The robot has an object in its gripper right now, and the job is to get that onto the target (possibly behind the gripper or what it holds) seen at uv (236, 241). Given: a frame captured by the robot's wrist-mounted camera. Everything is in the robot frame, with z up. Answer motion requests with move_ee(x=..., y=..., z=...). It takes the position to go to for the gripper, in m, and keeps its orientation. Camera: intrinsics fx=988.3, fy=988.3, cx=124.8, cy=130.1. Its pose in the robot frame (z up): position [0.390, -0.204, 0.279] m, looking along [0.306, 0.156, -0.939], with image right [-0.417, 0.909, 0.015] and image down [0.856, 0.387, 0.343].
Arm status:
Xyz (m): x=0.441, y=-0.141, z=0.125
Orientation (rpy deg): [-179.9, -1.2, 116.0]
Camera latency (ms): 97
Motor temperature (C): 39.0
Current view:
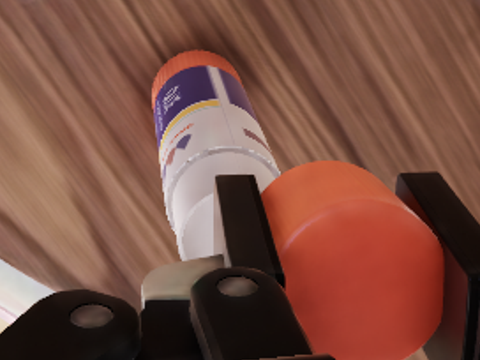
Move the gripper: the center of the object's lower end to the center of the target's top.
move_ee(x=0.460, y=-0.144, z=0.095)
